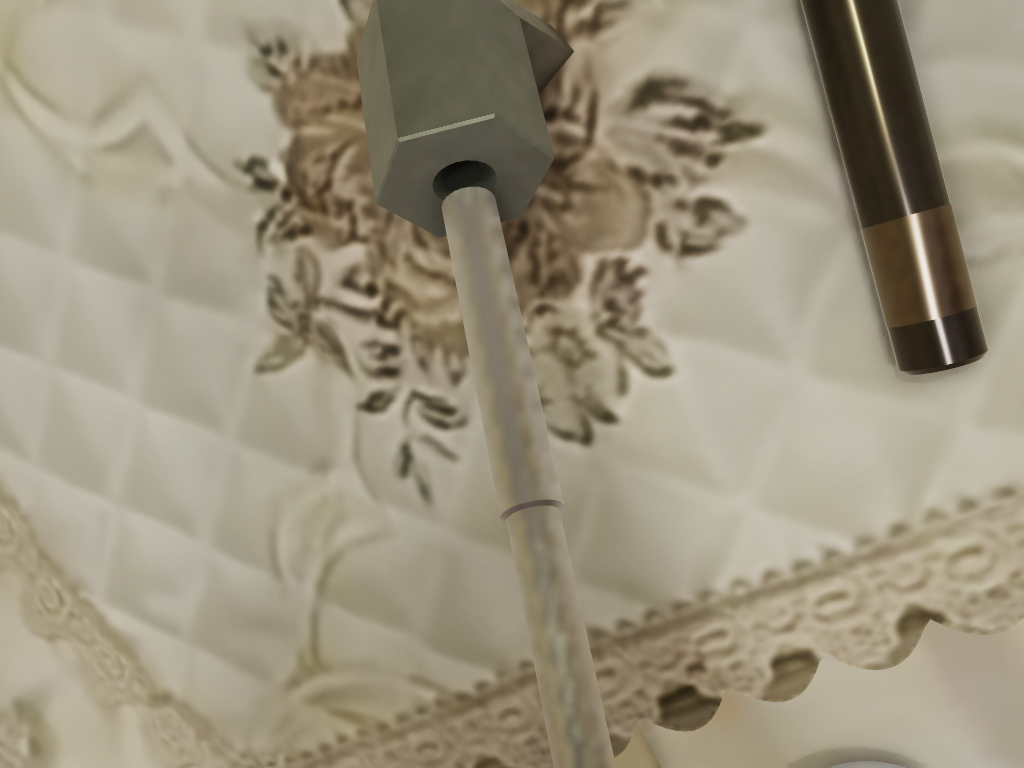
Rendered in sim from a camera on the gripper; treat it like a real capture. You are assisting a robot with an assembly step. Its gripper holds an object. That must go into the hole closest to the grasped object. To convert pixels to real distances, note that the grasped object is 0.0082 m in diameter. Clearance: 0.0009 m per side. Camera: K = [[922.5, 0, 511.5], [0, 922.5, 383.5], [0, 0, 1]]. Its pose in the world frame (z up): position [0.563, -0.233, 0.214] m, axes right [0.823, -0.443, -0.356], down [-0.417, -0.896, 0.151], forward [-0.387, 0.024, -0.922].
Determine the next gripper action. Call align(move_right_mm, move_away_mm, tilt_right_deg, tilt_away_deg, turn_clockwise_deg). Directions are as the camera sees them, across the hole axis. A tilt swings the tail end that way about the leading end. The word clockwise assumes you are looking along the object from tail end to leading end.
align(0.1, 1.8, -1, 0, 0)
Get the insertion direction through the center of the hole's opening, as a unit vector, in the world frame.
[0.05, 0.87, -0.48]
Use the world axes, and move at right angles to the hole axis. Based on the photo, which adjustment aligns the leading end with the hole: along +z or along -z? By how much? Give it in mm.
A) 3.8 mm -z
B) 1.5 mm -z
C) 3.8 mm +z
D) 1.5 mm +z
B
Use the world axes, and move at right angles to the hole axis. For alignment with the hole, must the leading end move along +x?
no
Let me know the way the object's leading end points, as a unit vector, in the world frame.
[0.04, 0.87, -0.48]
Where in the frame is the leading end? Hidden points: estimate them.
[468, 204]
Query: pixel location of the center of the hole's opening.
[464, 182]
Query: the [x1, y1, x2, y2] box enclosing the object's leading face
[441, 186, 495, 221]
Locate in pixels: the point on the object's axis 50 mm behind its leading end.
[532, 515]
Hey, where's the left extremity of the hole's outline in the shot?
[432, 188]
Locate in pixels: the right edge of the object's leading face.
[495, 199]
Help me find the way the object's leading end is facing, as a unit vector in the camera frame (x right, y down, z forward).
[-0.18, -0.87, 0.45]
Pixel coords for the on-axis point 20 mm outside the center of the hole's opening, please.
[485, 289]
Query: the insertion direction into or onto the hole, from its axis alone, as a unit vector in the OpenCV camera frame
[-0.17, -0.88, 0.45]
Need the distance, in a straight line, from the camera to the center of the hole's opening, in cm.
14.7 cm
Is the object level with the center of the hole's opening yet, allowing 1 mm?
no
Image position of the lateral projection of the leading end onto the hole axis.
[470, 212]
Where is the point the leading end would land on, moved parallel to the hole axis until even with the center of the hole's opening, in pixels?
[463, 175]
